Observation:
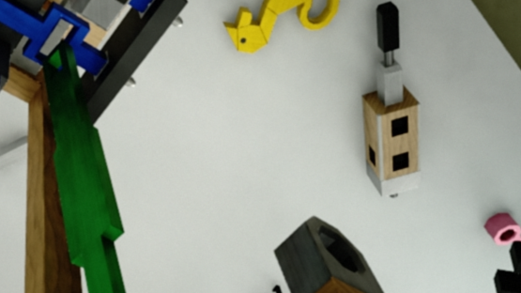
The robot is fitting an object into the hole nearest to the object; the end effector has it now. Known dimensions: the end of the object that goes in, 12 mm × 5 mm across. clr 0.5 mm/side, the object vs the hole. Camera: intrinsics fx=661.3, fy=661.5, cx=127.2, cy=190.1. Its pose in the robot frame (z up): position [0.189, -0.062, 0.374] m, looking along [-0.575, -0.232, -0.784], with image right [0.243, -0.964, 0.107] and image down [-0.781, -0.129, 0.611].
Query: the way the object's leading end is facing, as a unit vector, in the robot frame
[0.04, 0.09, -1.00]
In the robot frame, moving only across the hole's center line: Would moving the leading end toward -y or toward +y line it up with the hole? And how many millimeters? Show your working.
Move to the right ≈ 0.3 mm, along [0.22, -0.97, 0.00]
Move away from the viewer ≈ -2.4 mm, along [-0.97, -0.22, 0.00]
y: 0.3 × -0.97 + -2.4 × -0.22 = 0.2 mm
Final answer: +y, 0.2 mm
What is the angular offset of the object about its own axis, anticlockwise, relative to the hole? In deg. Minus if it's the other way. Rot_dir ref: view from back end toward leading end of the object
-7
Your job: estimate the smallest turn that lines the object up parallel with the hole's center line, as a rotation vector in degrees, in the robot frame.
[-5, 2, 0]
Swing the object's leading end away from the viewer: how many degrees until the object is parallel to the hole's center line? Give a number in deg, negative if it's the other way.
3
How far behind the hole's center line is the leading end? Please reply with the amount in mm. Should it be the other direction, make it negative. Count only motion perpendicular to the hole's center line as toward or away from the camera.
2.4
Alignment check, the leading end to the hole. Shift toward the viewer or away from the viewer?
Toward
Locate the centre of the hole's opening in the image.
(56, 42)
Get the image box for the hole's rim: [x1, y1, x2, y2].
[35, 18, 77, 65]
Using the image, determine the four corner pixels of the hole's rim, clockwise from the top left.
(61, 18), (77, 28), (52, 65), (35, 56)
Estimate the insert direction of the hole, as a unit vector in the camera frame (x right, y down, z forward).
[-0.11, -0.61, 0.78]
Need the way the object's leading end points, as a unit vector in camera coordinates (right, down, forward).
[-0.18, -0.65, 0.74]
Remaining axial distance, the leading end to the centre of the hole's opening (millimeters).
0.9 mm
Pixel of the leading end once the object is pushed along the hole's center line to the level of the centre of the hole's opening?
(56, 48)
